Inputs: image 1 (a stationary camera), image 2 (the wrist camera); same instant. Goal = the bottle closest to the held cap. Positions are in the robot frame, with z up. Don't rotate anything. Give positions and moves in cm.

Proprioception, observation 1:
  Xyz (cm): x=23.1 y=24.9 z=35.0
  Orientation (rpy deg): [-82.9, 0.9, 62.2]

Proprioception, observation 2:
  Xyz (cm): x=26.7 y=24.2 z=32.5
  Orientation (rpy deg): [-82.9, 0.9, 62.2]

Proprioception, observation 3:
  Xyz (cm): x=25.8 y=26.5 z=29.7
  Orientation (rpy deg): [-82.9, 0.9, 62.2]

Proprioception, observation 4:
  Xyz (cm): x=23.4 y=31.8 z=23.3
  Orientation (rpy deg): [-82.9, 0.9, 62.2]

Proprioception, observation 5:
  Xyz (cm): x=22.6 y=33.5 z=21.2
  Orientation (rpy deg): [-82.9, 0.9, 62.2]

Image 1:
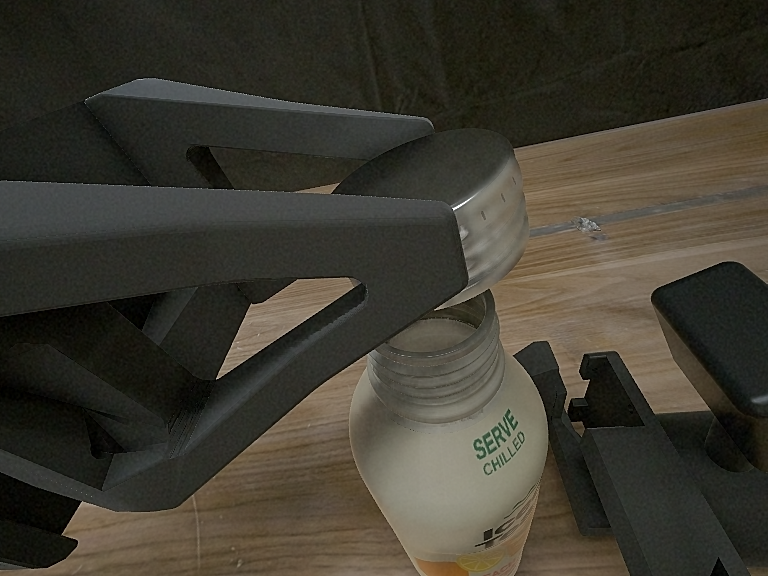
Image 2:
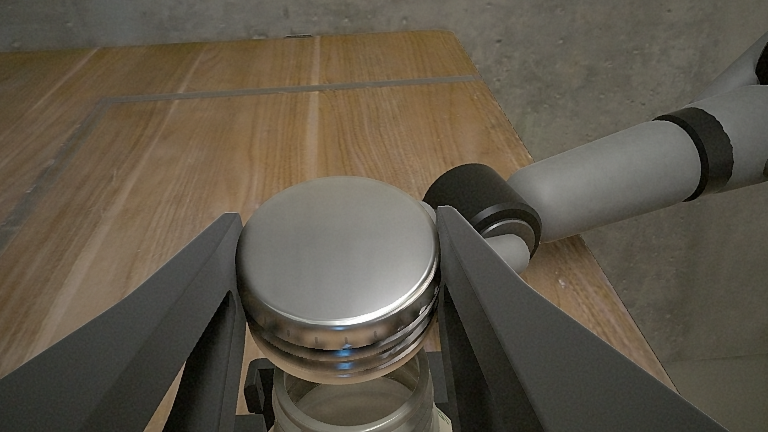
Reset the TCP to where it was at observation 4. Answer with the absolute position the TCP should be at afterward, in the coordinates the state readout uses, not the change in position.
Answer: x=23.4 y=31.8 z=23.3
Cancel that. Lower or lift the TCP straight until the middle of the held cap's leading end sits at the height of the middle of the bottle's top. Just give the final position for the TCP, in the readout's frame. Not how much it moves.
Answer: x=22.6 y=33.5 z=19.6
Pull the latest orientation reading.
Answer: [-82.9, 0.9, 62.2]
